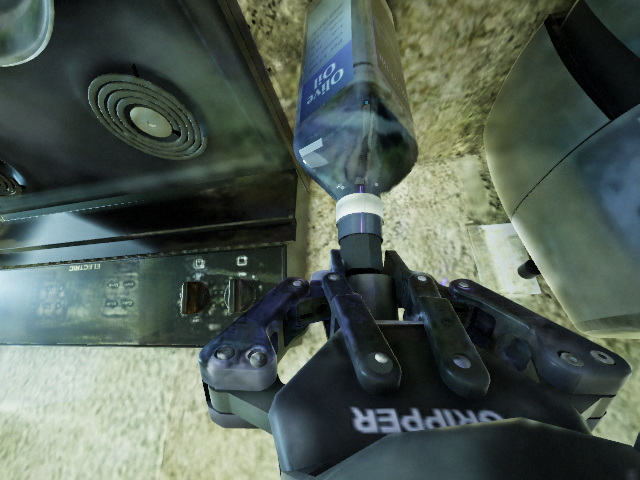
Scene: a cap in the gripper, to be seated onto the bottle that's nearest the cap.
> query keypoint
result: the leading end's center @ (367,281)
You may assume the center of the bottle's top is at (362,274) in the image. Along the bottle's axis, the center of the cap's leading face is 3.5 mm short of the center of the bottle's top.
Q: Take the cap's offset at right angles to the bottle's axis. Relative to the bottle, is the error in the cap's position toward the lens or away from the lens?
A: Away from the lens

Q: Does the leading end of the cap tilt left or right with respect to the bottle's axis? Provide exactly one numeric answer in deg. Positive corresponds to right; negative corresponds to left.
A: 0

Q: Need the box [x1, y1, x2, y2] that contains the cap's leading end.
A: [341, 273, 395, 287]

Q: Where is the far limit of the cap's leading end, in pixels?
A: (367,287)

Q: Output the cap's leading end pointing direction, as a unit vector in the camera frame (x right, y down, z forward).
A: [0.02, -0.91, 0.42]

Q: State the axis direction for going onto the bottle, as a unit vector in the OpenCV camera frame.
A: [0.02, -0.91, 0.42]

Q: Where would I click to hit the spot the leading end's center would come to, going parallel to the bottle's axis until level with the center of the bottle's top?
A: (367,275)
